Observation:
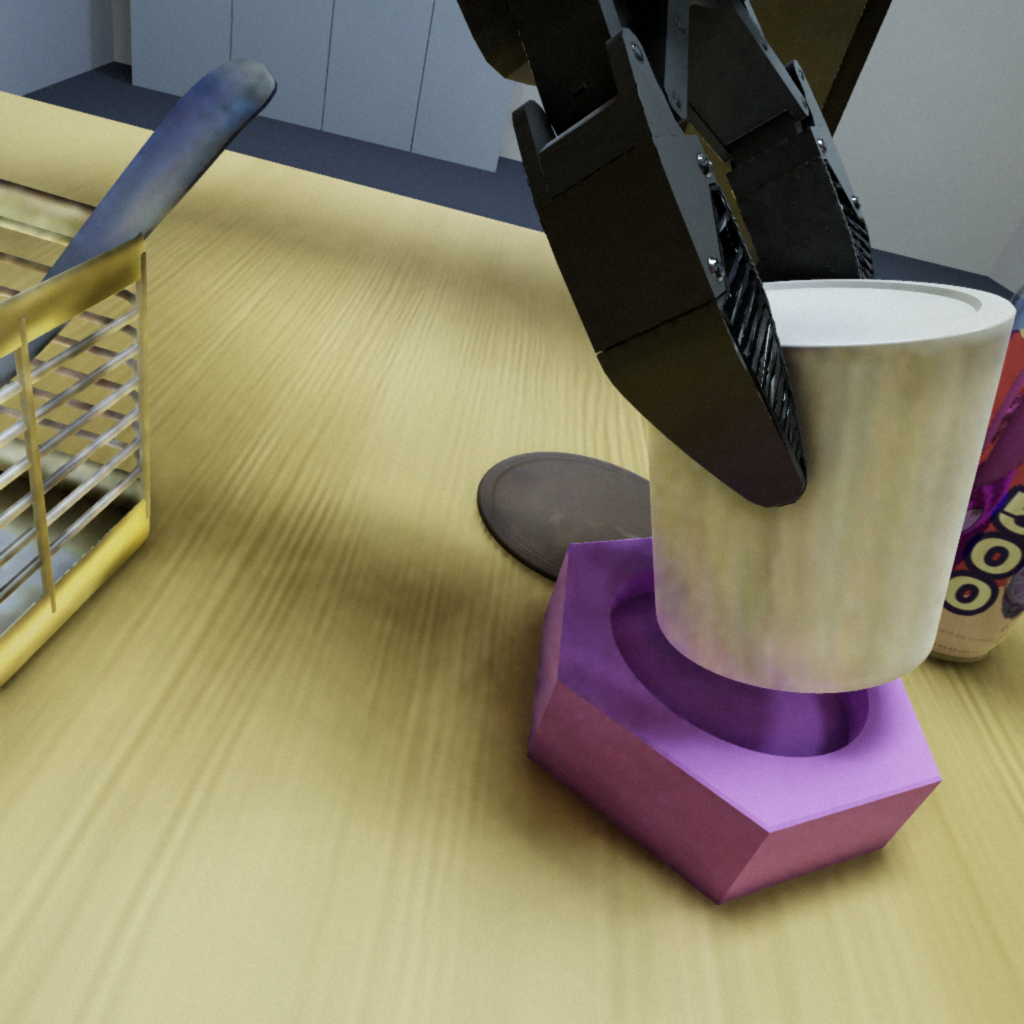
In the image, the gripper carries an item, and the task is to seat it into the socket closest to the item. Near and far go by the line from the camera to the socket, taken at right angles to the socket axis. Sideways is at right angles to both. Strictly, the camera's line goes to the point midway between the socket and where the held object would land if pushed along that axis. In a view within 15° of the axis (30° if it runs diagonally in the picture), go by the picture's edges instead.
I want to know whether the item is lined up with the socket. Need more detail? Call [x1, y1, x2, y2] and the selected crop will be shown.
[394, 200, 1024, 830]
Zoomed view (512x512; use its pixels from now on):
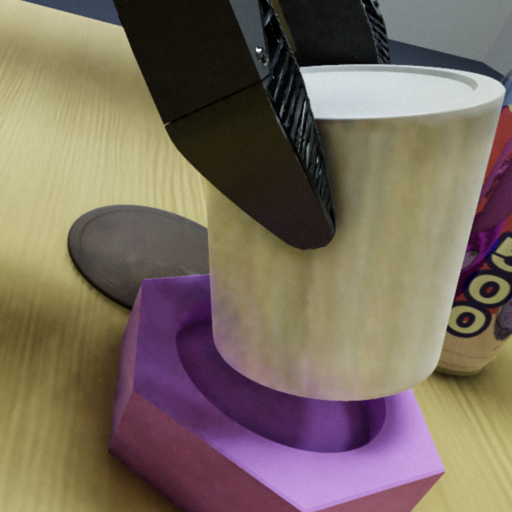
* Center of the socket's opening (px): (279, 364)
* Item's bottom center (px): (320, 339)
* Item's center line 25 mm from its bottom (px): (325, 278)
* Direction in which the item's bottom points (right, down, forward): [0.08, 0.91, 0.40]
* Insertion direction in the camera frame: [-0.24, 0.80, 0.55]
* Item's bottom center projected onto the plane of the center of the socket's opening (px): (305, 365)
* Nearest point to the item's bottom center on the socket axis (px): (294, 338)

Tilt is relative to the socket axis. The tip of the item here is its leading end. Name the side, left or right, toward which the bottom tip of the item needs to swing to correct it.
left

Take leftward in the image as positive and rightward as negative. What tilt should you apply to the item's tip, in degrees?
21°

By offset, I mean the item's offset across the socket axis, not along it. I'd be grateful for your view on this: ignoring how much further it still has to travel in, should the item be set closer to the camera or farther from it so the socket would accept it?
closer

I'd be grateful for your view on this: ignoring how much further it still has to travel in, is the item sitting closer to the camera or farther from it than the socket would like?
farther
